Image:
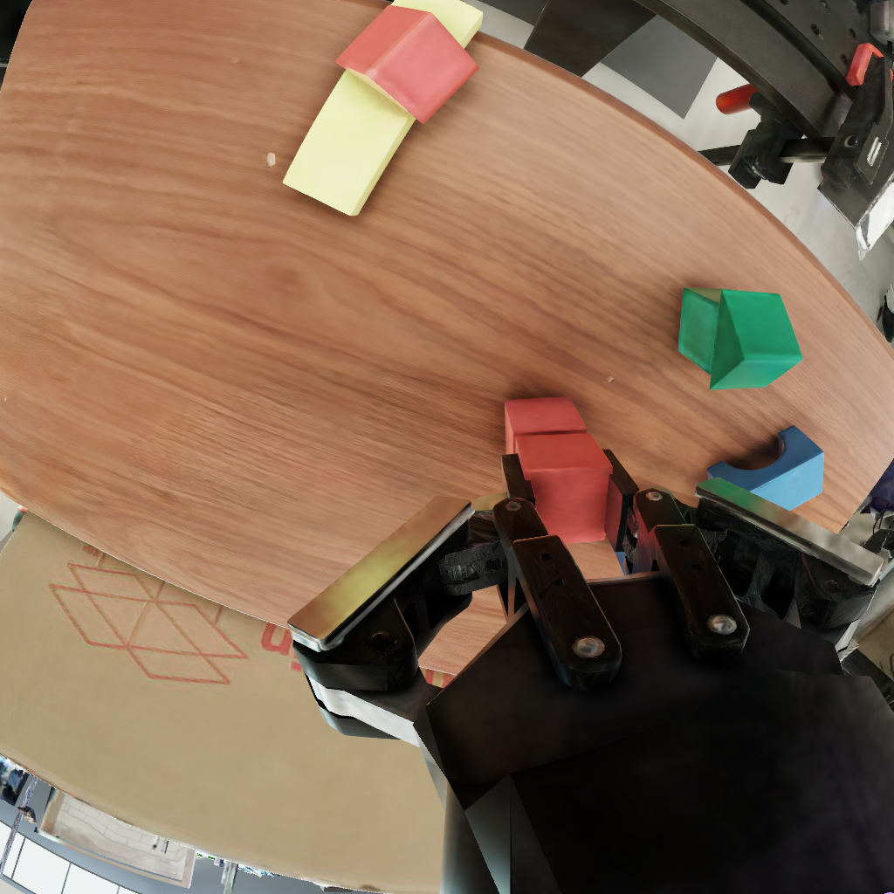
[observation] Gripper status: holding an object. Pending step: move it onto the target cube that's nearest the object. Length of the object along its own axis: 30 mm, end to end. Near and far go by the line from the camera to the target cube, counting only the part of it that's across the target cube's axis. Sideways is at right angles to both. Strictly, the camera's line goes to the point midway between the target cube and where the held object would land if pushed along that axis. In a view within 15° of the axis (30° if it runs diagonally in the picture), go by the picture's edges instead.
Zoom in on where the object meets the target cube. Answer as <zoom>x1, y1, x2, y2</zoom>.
<zoom>490, 380, 650, 540</zoom>
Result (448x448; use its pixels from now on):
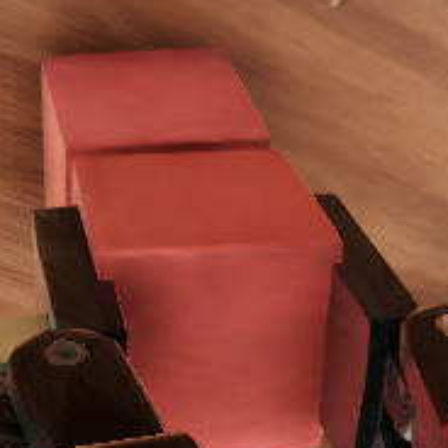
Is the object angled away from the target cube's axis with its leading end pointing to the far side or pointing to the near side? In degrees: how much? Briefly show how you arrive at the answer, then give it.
Leading end at [174, 247]
30 mm back along its center line: [218, 354]
If it were straight, that would be at [220, 383]
The difference has a component of 26.7 px to the near side
At about 6.3 px/mm, that's 26.7 / 6.3 = 4.2 mm
Its rear end leans asin(4.2 / 30) = 8° that way, so its leading end points to the far side
Answer: far side, 8°
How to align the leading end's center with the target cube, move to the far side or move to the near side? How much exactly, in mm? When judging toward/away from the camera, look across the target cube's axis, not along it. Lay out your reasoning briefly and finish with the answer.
Leading end at [174, 247], target cube at [167, 234]
Gap along the axis ≈ 2.9 mm
Pushed straight on, it lands at [170, 236]
Its miss has a component of 2.7 px to the far side
Scale that way ≈ 5.84 px/mm
Offset = 2.7 / 5.84 = 0.5 mm
Answer: near side, 0.5 mm
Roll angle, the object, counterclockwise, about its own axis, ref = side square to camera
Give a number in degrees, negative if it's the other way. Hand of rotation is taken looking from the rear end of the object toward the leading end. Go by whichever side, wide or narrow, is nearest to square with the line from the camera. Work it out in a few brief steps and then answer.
Across its leading end, its midline runs from [70, 252] to [274, 242]
Square to the camera, that would run from [78, 288] to [269, 206]
So it's rolled about 23° clockwise
Answer: -23
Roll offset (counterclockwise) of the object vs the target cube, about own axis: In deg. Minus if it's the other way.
-1
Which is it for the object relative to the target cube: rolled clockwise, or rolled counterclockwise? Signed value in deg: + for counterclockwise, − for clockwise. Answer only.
-1
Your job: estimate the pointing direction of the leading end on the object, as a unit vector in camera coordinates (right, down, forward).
[0.03, -0.38, 0.93]
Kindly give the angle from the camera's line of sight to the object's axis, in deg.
27°
